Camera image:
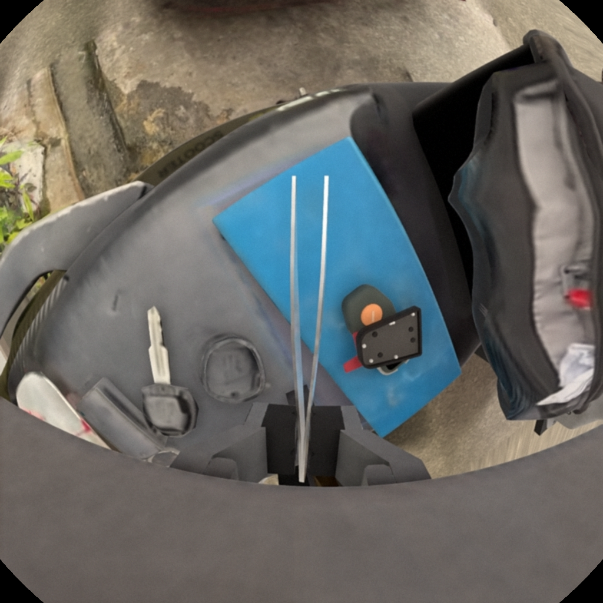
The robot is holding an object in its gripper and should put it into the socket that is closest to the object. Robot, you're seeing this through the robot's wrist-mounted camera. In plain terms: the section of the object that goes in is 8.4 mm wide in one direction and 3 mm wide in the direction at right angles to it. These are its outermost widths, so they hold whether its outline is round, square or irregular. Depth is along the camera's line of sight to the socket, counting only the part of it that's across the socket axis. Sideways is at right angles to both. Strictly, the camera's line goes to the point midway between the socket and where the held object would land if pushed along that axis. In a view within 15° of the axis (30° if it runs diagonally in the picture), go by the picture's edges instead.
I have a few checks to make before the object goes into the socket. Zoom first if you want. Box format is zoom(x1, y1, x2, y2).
zoom(240, 420, 380, 560)
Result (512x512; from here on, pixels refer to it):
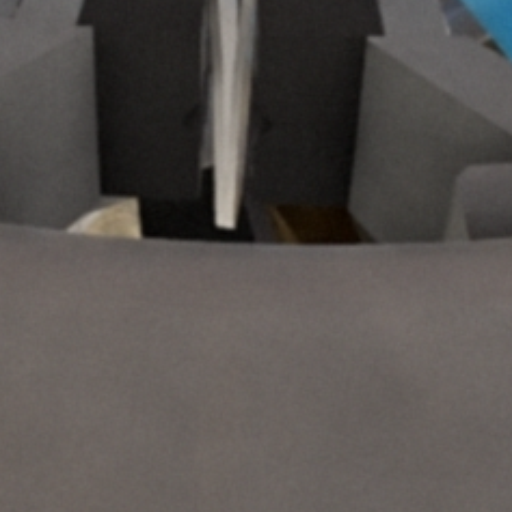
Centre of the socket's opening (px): (320, 235)
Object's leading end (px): (229, 210)
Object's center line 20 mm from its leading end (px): (233, 99)
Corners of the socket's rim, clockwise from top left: (273, 206), (337, 180), (370, 266), (300, 294)
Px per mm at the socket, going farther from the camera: 6.6
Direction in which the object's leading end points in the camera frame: [-0.01, 0.95, 0.31]
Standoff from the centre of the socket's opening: 10 mm
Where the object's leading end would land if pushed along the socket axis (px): (261, 249)
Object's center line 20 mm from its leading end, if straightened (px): (154, 112)
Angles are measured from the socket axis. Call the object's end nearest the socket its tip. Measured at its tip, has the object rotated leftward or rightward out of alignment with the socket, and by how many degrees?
Leftward, 21°
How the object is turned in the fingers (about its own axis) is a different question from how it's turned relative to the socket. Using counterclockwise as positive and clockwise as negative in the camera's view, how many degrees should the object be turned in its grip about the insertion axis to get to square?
+7°
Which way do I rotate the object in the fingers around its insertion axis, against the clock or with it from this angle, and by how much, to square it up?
Against the clock, 7°
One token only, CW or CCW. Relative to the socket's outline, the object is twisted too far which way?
CW
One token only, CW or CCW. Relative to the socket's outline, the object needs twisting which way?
CCW
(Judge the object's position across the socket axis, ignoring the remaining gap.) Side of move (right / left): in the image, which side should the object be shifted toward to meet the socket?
Right
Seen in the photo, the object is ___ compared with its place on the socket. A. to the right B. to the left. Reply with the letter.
B
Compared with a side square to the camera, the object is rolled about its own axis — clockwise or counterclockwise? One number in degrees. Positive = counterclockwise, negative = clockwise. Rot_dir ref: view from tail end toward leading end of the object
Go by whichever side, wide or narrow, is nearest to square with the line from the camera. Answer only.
-8
